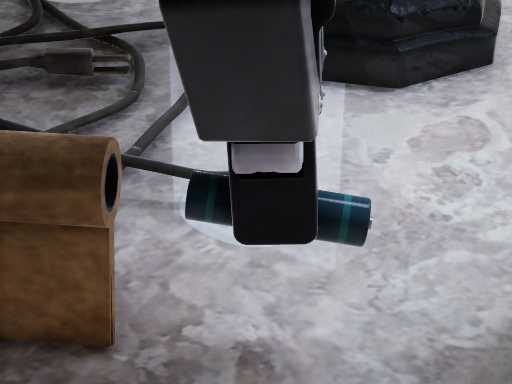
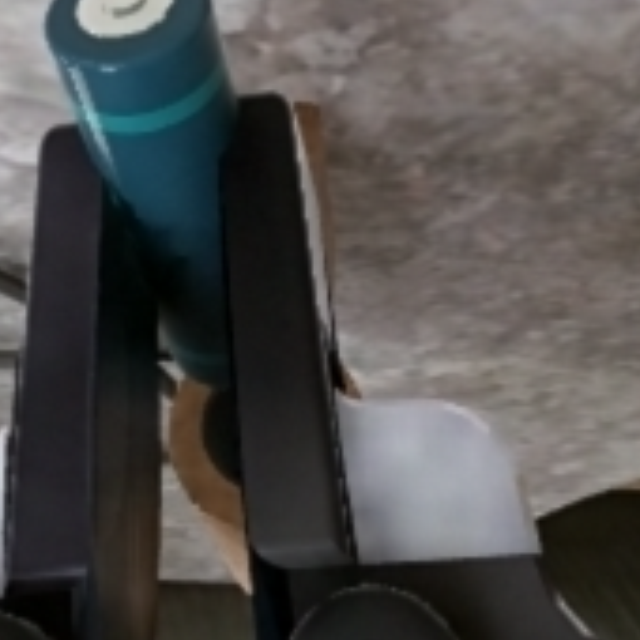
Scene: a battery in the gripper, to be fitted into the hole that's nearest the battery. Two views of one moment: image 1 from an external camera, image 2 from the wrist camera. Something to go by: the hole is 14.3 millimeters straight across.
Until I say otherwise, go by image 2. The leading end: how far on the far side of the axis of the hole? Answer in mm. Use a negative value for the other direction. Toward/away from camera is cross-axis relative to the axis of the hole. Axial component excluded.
3

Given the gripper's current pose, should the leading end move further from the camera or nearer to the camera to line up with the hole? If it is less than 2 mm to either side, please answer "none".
Nearer

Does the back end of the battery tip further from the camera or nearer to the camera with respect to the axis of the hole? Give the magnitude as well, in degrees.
7 deg further

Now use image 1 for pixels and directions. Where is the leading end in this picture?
(187, 194)

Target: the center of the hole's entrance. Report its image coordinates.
(111, 182)

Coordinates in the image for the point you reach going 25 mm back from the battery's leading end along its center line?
(278, 208)

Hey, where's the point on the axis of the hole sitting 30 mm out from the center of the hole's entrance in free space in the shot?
(221, 189)

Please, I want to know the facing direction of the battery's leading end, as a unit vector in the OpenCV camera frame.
[-0.99, -0.16, 0.00]

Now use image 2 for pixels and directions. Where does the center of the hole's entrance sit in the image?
(265, 422)

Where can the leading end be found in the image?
(229, 333)

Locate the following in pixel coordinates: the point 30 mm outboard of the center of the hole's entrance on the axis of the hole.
(232, 322)

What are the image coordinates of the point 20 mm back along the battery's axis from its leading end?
(195, 226)

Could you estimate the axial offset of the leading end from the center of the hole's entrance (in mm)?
20

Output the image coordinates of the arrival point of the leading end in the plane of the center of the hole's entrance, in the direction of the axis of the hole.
(251, 399)

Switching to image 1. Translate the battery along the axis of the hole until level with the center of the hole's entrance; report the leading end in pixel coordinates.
(113, 189)

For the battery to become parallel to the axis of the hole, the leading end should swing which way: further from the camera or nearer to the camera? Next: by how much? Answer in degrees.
5 deg further

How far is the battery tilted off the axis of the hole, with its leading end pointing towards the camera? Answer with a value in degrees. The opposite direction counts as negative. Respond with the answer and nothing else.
5
